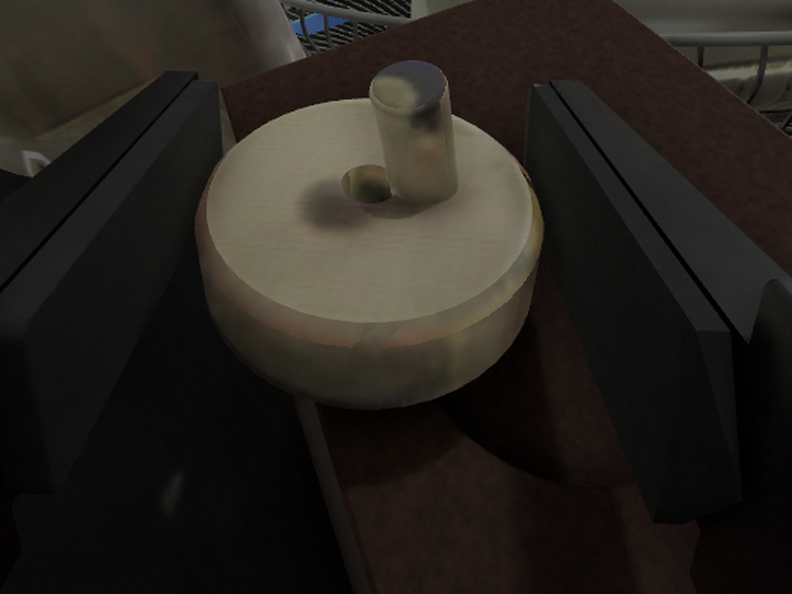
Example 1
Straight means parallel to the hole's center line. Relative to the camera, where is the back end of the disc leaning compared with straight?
Away from the camera
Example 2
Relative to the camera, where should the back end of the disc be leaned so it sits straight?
Toward the camera
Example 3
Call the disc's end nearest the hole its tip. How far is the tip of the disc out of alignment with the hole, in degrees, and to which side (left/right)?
4 degrees, left
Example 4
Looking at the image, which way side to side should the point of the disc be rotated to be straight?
Right
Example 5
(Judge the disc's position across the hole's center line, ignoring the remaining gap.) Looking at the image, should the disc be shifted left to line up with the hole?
No
